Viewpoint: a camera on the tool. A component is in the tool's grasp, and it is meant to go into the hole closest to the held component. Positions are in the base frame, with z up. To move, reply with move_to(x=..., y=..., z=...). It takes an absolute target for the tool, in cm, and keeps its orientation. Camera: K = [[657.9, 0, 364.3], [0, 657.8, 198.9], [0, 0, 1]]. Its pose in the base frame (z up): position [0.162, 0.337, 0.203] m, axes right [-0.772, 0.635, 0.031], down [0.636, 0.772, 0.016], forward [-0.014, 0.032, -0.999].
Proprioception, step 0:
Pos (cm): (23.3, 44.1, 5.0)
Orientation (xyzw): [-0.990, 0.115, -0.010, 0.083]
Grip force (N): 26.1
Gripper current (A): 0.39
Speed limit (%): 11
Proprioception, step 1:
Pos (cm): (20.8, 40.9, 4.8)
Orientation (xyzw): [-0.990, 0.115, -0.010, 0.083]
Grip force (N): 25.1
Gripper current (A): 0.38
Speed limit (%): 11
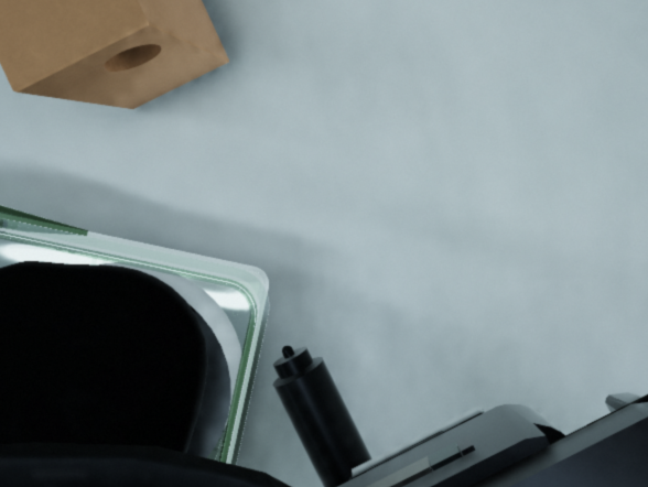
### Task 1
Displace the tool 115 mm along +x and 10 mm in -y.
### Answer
move_to(x=32.3, y=39.9, z=4.8)
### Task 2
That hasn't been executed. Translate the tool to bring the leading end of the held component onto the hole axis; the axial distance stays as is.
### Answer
move_to(x=21.3, y=40.8, z=4.4)
